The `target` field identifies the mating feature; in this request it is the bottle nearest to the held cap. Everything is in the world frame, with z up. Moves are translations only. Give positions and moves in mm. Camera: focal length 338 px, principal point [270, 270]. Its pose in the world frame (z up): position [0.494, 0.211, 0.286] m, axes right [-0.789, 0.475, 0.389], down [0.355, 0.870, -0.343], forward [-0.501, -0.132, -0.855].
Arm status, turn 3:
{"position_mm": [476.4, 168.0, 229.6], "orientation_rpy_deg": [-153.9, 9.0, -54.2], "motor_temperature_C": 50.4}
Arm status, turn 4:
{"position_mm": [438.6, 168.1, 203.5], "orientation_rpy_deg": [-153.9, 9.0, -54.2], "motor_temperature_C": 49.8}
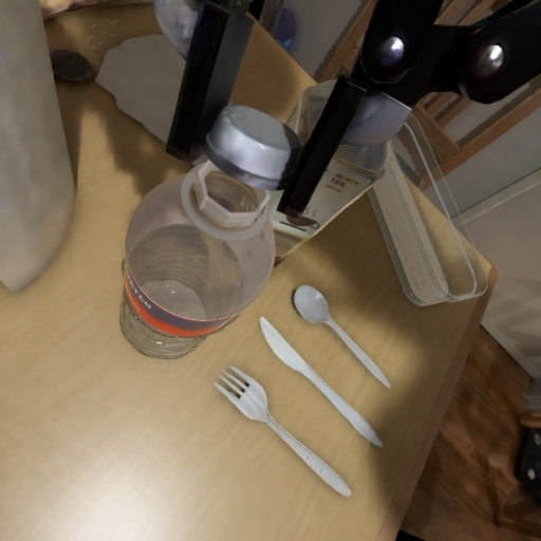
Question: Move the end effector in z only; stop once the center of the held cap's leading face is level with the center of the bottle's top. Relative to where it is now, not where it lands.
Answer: [0.0, 0.0, -7.4]

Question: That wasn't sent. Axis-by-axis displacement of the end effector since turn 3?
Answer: [-37.8, 0.1, -26.1]
